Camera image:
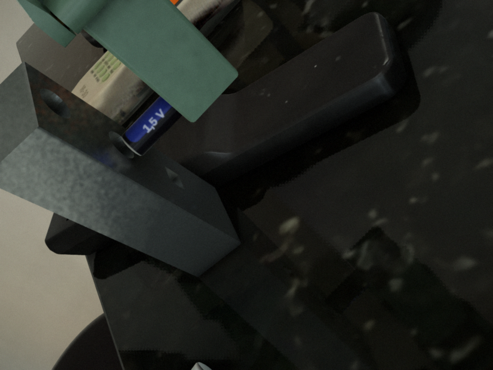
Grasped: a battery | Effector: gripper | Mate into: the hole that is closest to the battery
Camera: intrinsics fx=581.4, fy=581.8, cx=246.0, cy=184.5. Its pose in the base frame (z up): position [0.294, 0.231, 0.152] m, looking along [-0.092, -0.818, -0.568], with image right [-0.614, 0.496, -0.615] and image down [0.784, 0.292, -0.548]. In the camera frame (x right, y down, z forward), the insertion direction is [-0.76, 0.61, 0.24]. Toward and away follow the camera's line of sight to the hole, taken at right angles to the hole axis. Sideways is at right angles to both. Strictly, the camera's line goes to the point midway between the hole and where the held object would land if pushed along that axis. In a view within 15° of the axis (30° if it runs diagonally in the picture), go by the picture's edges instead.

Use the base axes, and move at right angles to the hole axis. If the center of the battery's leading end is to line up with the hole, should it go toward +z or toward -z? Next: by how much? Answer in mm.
2 mm +z
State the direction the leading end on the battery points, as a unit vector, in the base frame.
[0.98, -0.20, 0.01]
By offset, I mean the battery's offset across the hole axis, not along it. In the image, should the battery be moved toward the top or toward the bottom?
Top
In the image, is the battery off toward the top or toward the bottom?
Bottom
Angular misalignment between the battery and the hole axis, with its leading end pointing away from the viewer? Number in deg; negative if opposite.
-11
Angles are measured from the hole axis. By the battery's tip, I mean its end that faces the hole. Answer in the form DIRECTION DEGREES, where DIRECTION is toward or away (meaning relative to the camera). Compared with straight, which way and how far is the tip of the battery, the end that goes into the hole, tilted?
toward 11
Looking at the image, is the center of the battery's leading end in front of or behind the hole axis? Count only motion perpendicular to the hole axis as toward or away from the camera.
in front
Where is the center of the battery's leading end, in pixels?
[130, 147]
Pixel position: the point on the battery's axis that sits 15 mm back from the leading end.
[160, 117]
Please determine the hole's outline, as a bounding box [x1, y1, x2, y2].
[108, 131, 134, 158]
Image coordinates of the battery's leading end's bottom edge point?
[141, 157]
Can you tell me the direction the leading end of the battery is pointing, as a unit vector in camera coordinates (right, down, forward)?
[-0.71, 0.70, 0.06]
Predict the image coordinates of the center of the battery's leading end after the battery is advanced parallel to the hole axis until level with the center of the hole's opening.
[125, 151]
